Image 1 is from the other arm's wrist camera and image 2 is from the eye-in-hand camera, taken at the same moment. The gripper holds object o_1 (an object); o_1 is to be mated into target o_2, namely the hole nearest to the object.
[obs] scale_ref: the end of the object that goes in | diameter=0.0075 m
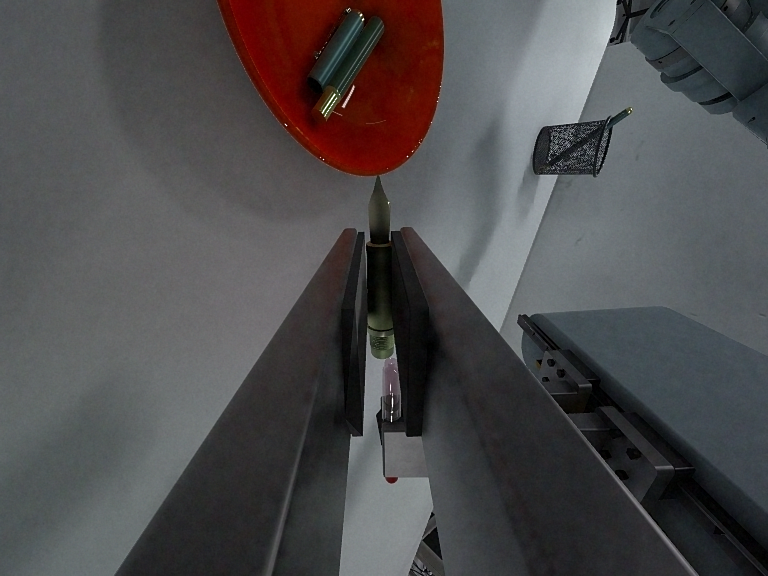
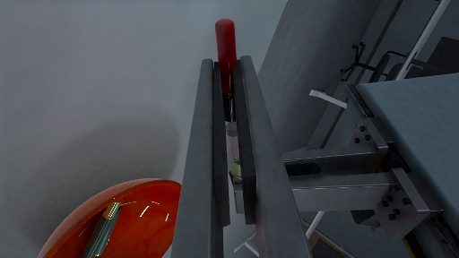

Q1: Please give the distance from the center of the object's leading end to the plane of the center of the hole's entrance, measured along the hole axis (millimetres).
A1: 6.7 mm

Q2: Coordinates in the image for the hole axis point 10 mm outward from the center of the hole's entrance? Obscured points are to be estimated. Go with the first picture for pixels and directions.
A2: [382, 373]

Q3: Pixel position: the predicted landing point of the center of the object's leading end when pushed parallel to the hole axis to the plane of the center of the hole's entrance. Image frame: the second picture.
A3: [235, 164]

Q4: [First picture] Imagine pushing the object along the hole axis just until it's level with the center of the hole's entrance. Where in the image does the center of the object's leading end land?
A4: [391, 347]

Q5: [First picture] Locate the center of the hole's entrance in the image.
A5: [382, 352]

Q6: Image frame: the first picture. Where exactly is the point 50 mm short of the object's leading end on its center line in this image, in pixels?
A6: [391, 449]

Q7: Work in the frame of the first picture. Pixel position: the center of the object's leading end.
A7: [391, 362]

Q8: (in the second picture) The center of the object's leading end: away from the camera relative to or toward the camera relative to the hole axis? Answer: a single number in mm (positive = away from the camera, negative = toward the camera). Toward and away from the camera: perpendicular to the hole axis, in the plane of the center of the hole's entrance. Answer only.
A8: -3.5

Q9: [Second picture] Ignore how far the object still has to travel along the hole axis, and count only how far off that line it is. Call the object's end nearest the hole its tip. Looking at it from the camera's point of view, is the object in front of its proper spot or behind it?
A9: front

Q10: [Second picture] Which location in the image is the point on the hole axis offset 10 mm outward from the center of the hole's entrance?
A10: [239, 147]

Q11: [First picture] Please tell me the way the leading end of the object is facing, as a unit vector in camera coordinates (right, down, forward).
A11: [-0.01, -0.91, -0.41]

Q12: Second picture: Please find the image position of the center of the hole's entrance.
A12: [239, 159]

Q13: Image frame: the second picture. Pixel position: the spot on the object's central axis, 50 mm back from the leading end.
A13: [228, 77]

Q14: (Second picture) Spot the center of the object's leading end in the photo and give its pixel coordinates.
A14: [235, 157]

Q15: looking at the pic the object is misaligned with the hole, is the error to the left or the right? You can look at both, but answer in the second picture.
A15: to the left

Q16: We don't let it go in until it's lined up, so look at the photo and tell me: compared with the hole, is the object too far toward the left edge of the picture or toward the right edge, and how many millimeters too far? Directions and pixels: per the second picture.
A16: Toward the left edge, 2.4 mm

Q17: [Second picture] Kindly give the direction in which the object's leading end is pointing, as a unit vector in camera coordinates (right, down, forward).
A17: [0.07, 0.69, 0.72]

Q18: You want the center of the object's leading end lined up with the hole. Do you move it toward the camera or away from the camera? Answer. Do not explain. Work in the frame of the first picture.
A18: toward

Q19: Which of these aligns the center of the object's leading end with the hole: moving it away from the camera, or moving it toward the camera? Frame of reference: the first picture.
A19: toward
